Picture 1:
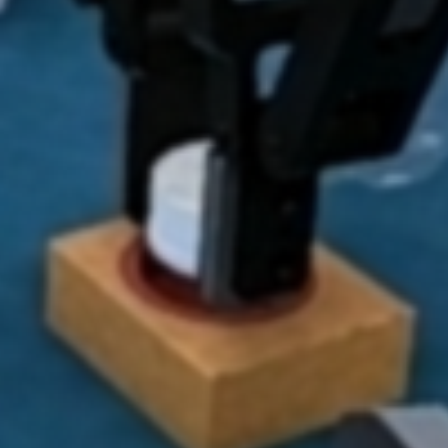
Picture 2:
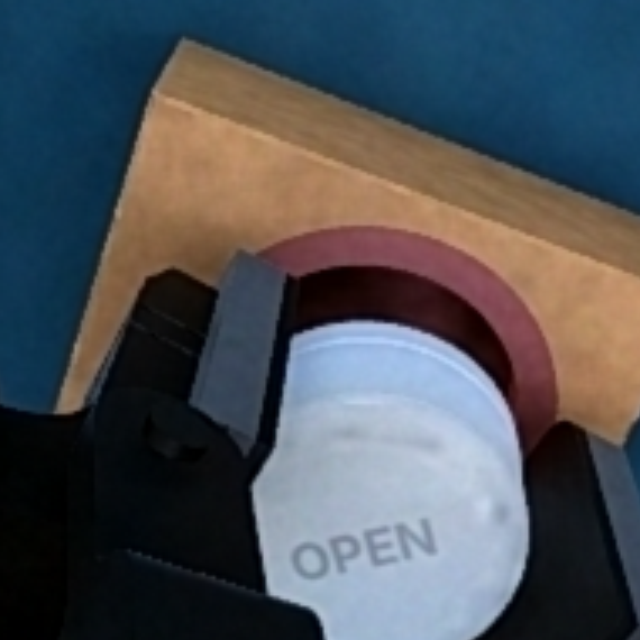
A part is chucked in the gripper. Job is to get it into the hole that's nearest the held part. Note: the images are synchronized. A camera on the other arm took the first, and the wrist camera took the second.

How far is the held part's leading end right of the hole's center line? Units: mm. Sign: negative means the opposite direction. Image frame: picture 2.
+0.3
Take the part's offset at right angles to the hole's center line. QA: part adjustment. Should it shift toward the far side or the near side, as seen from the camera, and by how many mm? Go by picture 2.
Near side, 3.1 mm
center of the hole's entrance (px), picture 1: x=217, y=270
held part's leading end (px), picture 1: x=225, y=241
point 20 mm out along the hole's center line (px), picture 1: x=222, y=192
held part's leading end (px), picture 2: x=363, y=463
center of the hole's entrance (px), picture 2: x=362, y=411
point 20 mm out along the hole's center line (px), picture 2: x=358, y=507
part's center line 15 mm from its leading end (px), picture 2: x=362, y=538
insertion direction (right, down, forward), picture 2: [0.03, -0.52, 0.85]
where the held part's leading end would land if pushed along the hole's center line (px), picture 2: x=364, y=436
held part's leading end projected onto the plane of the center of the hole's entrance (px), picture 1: x=223, y=264
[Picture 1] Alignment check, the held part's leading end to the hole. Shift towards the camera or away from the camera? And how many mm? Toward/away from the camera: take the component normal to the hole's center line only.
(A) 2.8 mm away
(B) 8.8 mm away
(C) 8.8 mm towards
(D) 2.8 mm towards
D
